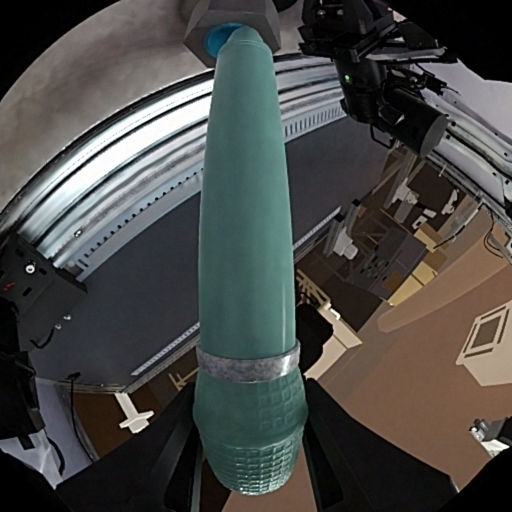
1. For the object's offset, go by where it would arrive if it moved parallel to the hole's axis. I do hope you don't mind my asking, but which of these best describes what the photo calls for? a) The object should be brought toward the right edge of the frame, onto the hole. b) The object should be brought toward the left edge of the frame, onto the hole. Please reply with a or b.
b
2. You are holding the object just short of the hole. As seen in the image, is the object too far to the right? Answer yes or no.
Yes
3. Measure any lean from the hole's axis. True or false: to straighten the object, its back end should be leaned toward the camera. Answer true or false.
false
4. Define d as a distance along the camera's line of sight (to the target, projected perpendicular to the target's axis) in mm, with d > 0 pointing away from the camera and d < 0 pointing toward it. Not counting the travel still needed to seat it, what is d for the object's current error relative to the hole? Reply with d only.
-9.1
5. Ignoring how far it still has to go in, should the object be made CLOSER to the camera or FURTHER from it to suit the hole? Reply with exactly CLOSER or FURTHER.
FURTHER
